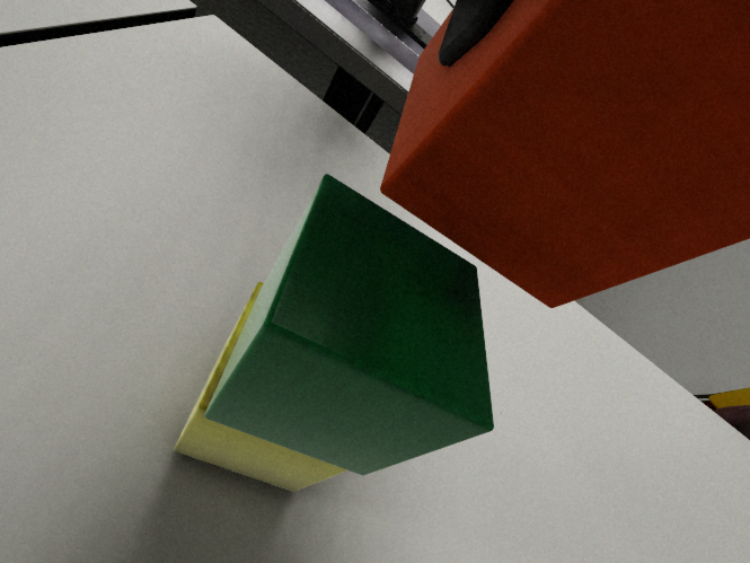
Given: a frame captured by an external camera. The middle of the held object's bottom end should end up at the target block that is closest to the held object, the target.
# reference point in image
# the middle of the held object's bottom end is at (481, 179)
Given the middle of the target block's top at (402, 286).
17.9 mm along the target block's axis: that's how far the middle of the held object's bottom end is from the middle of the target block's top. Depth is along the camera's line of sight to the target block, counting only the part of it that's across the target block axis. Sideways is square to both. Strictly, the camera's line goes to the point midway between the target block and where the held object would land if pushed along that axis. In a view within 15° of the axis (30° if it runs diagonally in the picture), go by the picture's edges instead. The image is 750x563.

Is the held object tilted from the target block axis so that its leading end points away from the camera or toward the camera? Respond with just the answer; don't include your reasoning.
away
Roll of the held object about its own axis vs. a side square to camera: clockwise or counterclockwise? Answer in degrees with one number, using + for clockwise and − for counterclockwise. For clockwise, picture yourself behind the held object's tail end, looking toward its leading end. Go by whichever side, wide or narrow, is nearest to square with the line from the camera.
-28
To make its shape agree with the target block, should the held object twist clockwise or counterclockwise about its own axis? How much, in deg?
clockwise, 1°
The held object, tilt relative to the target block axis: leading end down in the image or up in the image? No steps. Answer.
up
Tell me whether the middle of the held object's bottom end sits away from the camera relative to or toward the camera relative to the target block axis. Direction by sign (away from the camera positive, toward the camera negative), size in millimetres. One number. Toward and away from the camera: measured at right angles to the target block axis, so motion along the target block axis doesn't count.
29
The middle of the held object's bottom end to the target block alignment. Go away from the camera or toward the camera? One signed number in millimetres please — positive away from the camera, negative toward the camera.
-29
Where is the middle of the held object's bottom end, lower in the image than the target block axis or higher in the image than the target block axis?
higher
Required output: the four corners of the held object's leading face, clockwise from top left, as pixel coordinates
(417, 57), (547, 171), (550, 311), (376, 193)
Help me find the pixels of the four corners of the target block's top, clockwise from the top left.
(325, 169), (478, 265), (498, 433), (262, 324)
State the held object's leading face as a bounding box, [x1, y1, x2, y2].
[376, 57, 550, 311]
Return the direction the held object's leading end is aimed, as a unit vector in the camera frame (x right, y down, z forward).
[-0.47, 0.31, 0.83]
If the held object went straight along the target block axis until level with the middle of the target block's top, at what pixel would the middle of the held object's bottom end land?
(432, 230)
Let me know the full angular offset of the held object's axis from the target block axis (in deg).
12°
